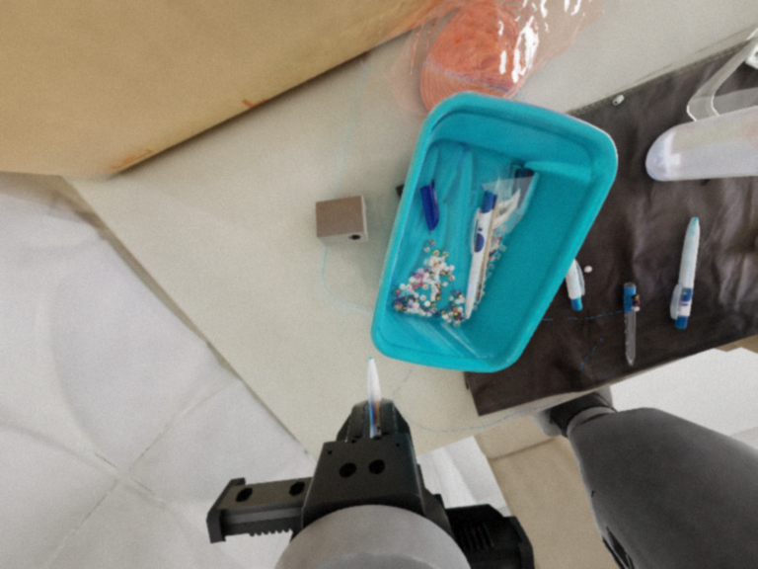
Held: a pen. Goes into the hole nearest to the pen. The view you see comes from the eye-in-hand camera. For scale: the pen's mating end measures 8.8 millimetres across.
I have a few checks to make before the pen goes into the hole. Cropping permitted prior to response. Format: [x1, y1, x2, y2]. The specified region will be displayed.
[220, 180, 450, 410]
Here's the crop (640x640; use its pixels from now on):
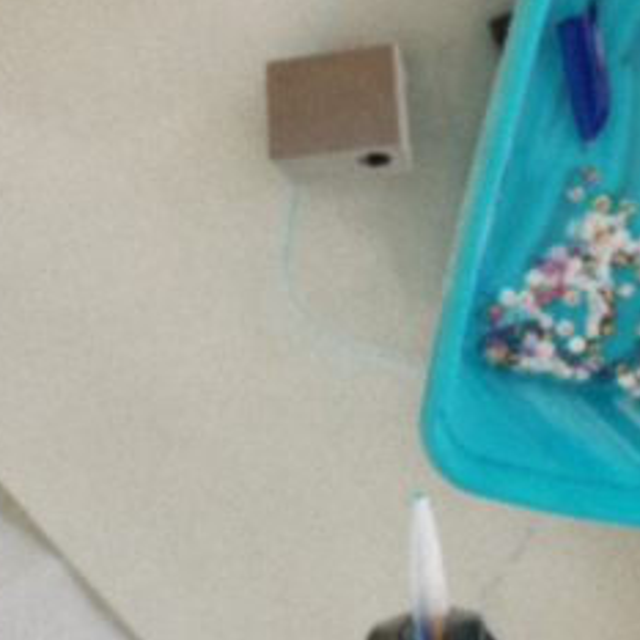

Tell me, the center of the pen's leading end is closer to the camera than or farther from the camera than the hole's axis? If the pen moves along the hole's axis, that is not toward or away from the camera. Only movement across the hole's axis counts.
Farther

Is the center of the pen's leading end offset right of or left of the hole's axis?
Right

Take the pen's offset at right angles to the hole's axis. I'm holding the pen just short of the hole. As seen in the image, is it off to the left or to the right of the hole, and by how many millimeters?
To the right, 5.7 mm

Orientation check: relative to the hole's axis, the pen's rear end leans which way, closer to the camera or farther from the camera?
Closer

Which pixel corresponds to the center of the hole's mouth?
(375, 160)

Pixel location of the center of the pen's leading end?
(419, 494)

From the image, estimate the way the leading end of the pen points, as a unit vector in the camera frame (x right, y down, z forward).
[-0.10, -0.91, 0.40]

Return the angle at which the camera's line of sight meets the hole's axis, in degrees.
66

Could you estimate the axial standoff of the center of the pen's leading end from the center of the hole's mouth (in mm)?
99.7

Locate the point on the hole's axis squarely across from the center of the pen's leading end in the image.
(399, 498)

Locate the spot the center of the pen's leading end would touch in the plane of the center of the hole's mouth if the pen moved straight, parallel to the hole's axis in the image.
(394, 167)
